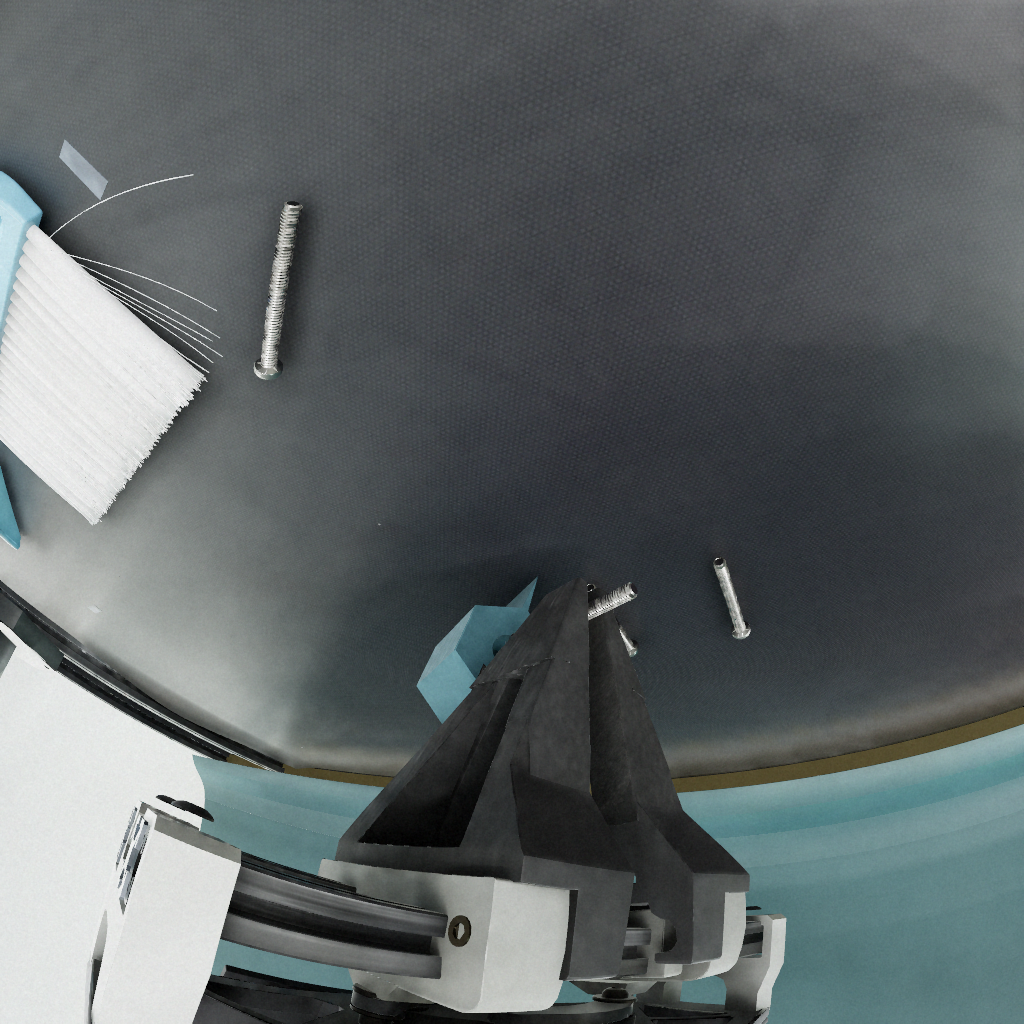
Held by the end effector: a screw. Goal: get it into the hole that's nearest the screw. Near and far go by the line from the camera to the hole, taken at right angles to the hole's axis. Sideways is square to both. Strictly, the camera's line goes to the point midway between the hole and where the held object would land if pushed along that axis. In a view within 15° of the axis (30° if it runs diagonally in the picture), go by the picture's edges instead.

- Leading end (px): [511, 647]
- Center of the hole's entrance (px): [508, 651]
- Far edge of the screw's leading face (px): [518, 641]
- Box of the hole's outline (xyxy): [492, 634, 524, 667]
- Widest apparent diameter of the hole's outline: 35 px
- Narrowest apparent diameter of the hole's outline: 29 px
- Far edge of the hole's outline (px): [520, 642]
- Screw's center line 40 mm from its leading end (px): [625, 593]
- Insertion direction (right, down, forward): [-0.44, 0.54, 0.72]
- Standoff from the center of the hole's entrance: 2.7 mm
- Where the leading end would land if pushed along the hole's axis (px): [507, 650]
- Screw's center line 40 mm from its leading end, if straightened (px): [591, 584]
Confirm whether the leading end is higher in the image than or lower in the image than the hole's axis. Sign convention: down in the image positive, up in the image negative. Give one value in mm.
-0.2
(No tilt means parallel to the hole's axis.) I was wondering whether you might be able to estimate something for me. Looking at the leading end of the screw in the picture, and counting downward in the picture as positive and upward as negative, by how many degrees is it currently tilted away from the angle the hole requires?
-10°
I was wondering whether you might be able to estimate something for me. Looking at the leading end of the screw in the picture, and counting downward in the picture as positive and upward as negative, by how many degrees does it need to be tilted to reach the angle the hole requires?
+10°
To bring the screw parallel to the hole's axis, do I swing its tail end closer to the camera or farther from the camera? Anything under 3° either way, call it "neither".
Closer
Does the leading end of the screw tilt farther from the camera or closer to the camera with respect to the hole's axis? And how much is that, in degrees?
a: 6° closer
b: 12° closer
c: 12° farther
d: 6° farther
b
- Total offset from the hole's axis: 0.3 mm
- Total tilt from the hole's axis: 16°
